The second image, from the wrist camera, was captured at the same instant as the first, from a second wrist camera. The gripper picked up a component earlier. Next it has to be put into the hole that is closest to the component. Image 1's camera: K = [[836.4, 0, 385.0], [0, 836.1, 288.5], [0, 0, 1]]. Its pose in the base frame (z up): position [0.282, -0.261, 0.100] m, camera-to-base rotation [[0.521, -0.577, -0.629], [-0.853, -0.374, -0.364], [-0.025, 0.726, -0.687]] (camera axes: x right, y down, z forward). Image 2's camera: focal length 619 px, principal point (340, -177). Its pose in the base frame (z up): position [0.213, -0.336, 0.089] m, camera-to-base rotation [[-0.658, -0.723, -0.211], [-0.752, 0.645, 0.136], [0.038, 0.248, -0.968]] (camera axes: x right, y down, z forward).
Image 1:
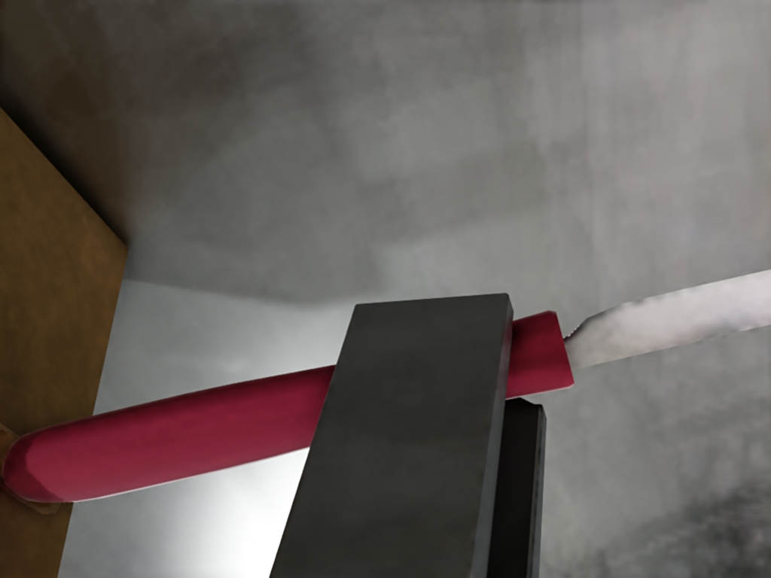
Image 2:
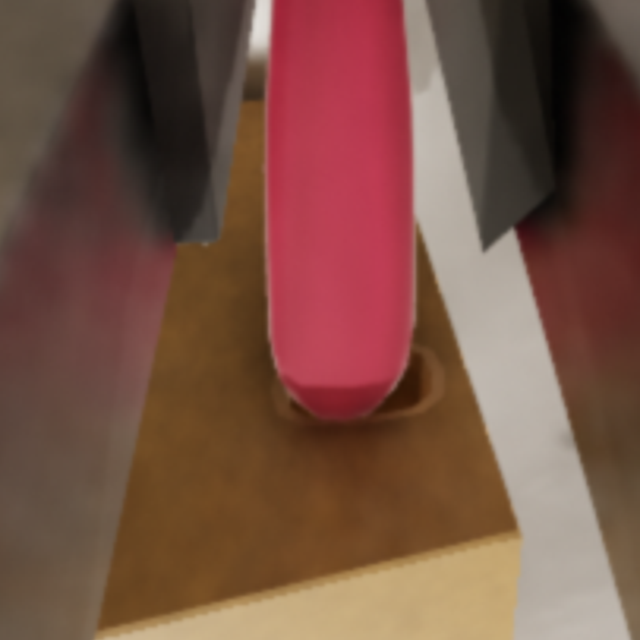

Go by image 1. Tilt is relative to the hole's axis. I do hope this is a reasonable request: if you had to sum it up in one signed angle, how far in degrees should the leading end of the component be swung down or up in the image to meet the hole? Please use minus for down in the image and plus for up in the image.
+3°
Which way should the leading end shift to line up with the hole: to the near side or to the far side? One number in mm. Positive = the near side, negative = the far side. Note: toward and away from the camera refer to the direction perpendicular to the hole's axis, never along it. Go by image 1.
-4
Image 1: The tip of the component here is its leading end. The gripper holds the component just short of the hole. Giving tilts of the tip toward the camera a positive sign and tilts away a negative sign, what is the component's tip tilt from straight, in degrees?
+3°
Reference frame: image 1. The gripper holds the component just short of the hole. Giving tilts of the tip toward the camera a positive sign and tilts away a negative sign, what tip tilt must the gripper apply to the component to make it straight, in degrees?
-3°
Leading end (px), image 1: (11, 478)
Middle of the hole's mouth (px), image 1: (21, 469)
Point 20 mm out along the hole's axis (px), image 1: (116, 453)
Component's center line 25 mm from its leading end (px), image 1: (136, 449)
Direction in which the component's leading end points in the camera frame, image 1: [-0.95, 0.24, 0.19]
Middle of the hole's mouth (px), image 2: (358, 380)
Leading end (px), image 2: (343, 404)
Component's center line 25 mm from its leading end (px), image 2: (342, 254)
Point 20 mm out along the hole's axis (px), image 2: (359, 275)
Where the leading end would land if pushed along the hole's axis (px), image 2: (343, 409)
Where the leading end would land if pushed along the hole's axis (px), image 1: (6, 479)
